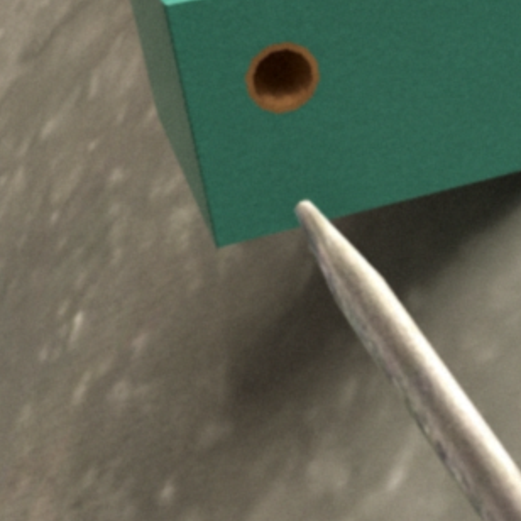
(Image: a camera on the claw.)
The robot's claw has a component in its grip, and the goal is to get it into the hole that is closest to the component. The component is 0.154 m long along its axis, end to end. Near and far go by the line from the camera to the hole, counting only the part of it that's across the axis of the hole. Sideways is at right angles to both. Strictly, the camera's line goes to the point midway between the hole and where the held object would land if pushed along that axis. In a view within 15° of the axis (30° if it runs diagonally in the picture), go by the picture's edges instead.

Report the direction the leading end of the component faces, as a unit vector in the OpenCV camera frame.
[-0.49, -0.67, 0.56]
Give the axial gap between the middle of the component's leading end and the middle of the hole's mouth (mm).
27.0 mm
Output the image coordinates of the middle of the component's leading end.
(303, 208)
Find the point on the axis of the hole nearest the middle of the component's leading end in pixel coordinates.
(354, 191)
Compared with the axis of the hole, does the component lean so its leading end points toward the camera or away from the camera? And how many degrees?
toward, 7.6°
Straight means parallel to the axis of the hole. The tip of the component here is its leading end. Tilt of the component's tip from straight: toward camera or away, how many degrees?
Toward, 7.6°
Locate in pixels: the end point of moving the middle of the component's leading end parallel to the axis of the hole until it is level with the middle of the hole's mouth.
(238, 92)
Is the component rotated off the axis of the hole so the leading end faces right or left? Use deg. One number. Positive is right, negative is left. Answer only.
-3.4
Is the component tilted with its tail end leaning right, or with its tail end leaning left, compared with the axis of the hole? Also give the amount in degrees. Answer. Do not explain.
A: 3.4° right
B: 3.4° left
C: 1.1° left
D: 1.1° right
A
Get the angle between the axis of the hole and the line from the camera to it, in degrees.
30.1°
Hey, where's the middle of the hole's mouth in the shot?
(283, 78)
